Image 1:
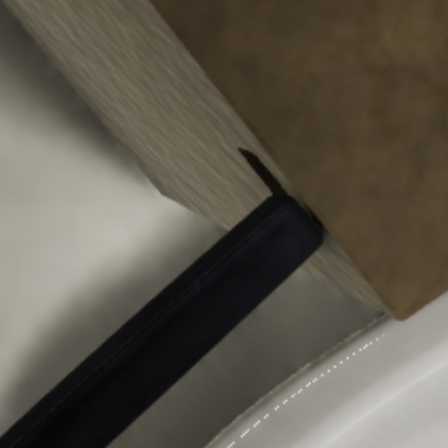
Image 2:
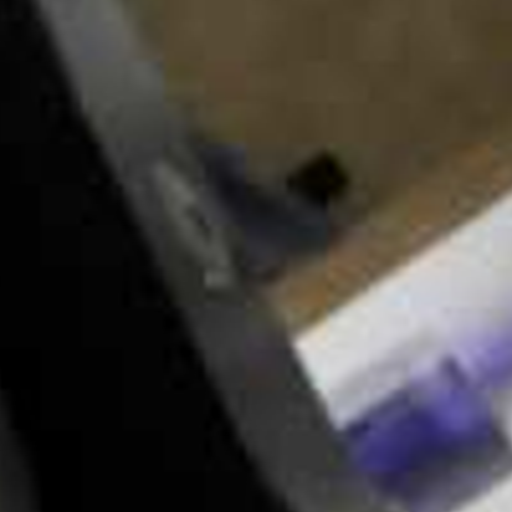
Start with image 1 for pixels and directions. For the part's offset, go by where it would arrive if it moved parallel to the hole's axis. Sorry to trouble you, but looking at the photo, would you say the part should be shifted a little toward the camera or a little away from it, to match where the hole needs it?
away

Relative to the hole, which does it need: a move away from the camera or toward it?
away

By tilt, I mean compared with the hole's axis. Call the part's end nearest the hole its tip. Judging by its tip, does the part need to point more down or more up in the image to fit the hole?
down

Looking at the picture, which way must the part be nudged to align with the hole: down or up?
Up
